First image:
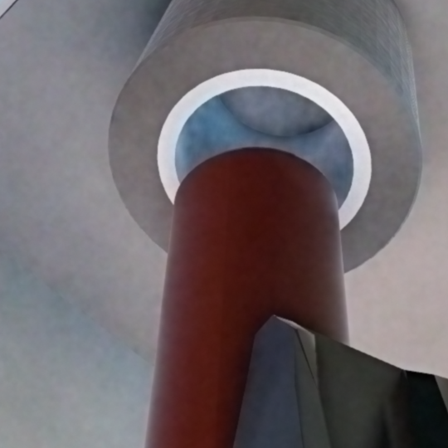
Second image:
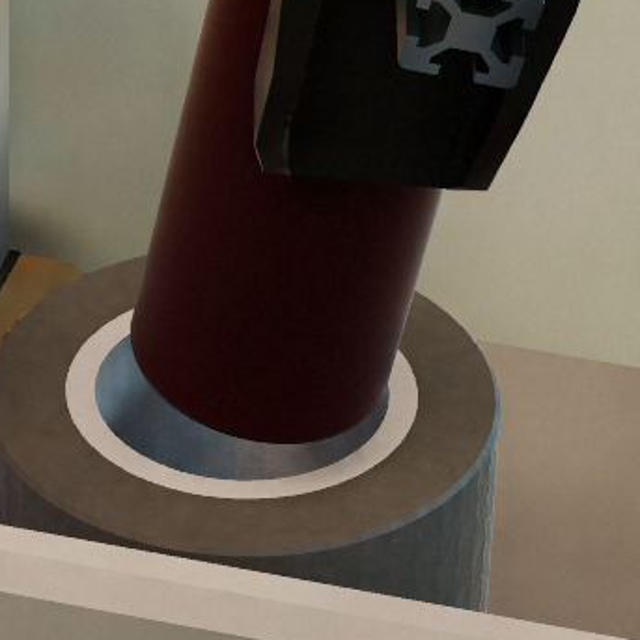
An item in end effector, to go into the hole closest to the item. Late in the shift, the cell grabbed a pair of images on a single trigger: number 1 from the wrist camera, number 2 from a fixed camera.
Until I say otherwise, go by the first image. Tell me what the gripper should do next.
Tilt the item's back end 7 degrees left and 8 degrees toward the camera, pivoting on its leading end. Shift the item 4 mm toward the camera. Then slide it straight in.
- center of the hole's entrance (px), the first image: (264, 167)
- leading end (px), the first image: (256, 208)
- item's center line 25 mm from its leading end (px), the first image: (254, 326)
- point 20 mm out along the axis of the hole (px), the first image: (250, 235)
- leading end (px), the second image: (258, 357)
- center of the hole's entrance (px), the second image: (242, 390)
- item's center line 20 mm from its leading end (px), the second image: (297, 208)
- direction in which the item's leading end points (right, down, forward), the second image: [-0.20, 0.76, 0.61]
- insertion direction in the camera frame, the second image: [-0.03, 0.83, 0.55]
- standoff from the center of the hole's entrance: 7 mm
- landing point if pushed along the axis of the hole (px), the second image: (256, 411)
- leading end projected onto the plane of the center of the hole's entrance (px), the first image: (260, 185)
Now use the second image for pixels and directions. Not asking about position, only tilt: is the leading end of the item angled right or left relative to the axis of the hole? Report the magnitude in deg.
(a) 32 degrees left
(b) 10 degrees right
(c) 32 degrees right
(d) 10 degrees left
d
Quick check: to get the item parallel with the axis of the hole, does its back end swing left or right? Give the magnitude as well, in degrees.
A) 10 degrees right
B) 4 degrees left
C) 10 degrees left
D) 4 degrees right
C
